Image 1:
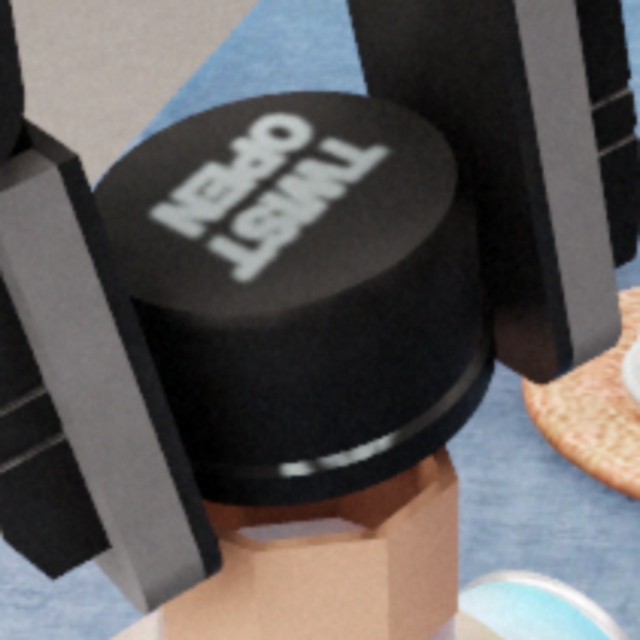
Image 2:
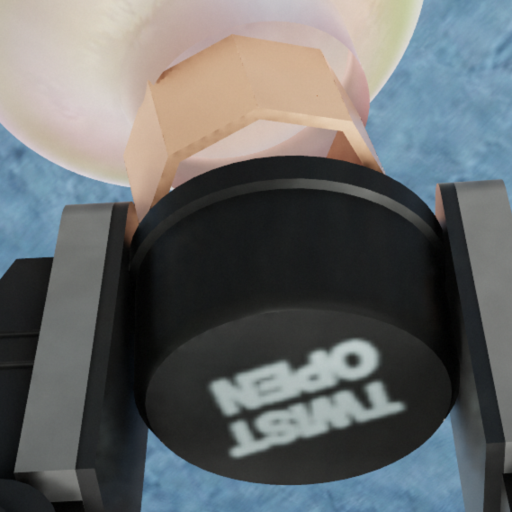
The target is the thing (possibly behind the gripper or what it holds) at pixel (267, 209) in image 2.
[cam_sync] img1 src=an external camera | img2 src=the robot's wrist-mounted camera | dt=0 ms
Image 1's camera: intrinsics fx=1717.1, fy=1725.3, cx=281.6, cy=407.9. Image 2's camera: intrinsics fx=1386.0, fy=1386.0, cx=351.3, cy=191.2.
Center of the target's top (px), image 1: x=299, y=462
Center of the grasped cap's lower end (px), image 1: x=297, y=365
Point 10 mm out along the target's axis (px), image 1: x=294, y=358
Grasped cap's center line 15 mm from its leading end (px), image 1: x=265, y=217
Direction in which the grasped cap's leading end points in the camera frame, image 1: [0.17, 0.74, 0.65]
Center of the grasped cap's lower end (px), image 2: x=288, y=266
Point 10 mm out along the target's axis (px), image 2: x=288, y=271
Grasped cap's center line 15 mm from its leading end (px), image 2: x=293, y=386
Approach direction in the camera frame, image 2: [-0.26, -0.63, 0.73]
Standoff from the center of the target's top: 9 mm
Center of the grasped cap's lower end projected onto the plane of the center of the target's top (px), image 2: x=269, y=209
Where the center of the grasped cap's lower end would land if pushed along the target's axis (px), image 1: x=302, y=461
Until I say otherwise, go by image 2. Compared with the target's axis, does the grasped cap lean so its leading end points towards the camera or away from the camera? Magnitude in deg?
Towards, 4°
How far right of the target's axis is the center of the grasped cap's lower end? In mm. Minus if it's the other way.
0
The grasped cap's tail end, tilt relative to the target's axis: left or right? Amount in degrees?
Left, 12°
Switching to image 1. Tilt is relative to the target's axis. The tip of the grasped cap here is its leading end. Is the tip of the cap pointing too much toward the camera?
No
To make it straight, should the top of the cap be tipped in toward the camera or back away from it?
It should be tipped 11 degrees back away from the camera.
